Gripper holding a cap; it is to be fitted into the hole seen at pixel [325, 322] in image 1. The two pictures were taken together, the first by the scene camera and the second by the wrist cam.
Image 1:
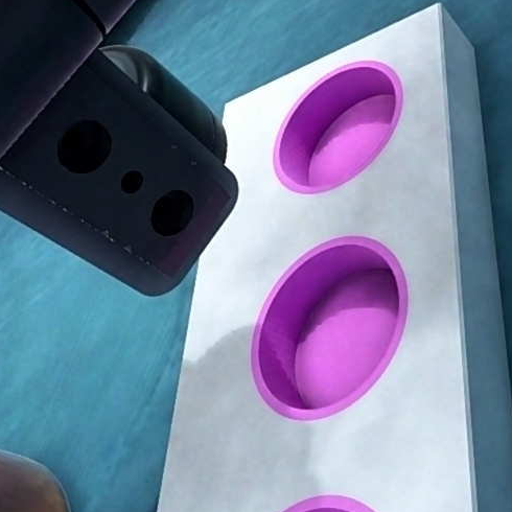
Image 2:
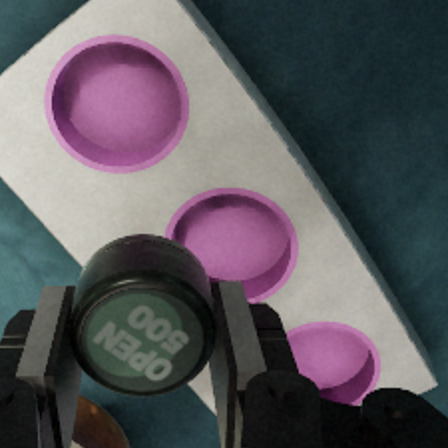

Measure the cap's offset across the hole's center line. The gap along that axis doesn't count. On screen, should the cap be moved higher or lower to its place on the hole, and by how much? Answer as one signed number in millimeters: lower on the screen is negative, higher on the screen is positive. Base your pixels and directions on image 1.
-6.0 mm
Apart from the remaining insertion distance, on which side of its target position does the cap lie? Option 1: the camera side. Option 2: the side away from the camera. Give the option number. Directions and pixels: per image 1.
2
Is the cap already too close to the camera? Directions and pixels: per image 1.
No
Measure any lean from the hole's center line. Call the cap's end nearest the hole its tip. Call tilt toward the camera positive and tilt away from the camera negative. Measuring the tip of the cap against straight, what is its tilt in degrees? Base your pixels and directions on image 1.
-7°
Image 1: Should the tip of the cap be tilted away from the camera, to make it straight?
No
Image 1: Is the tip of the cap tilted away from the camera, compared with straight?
Yes
